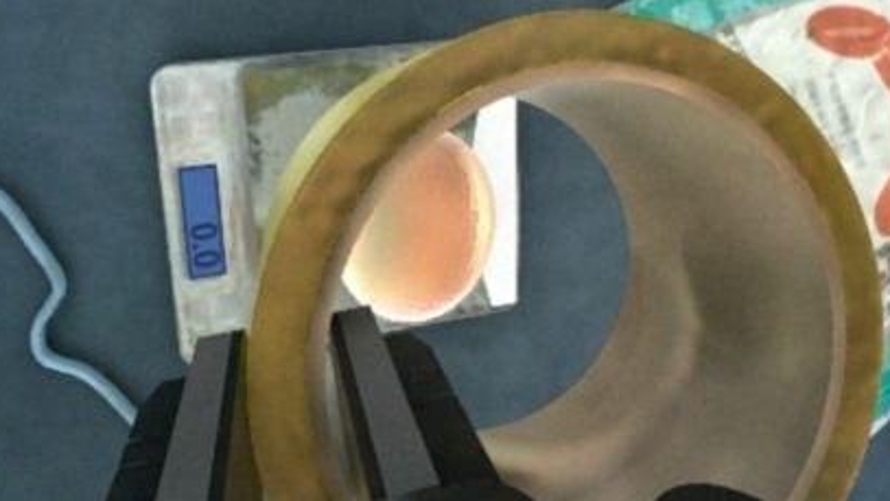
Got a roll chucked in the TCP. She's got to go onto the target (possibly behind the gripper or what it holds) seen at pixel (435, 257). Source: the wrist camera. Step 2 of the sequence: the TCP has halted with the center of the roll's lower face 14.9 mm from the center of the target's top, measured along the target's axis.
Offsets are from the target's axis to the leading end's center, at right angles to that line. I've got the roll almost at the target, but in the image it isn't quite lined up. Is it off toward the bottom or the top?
top

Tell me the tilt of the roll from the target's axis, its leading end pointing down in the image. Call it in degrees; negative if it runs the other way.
9.2

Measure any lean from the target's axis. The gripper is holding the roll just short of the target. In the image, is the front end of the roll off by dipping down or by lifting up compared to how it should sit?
down

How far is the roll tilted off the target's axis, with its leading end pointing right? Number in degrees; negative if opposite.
1.6

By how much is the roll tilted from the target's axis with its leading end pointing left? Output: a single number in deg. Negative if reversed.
-1.6
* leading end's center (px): (476, 261)
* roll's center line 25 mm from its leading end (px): (521, 294)
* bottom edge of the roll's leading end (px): (482, 473)
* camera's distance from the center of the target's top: 15.3 cm
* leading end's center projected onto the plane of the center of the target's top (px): (455, 238)
